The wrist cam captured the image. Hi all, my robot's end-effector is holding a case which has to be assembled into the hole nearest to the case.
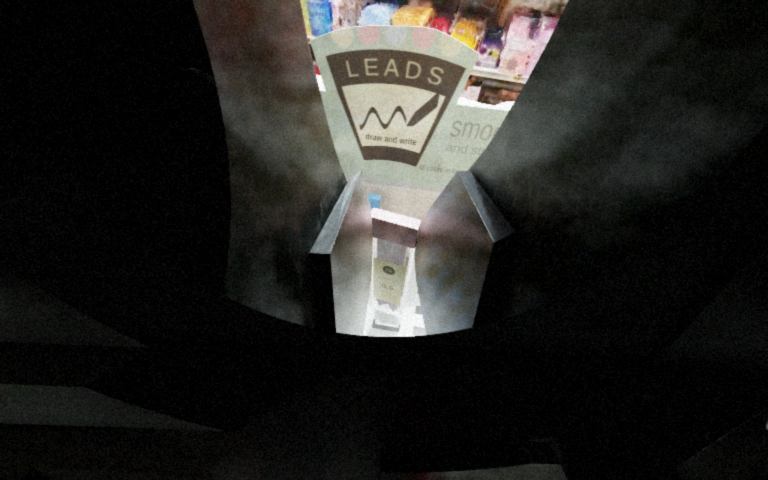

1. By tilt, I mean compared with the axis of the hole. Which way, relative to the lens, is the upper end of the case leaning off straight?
Away from the lens
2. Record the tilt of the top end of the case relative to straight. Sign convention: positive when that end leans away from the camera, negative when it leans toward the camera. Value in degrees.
3°
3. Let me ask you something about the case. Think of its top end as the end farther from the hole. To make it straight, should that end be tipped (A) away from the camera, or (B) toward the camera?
B
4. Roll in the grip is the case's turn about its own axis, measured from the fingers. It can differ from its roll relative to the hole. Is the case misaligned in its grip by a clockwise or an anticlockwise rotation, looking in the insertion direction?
Clockwise
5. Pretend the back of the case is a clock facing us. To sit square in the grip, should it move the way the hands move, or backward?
It should move backward, 17°.
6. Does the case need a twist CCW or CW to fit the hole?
It needs a 9° twist CCW.
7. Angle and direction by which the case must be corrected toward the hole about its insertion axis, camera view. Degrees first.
9° counterclockwise
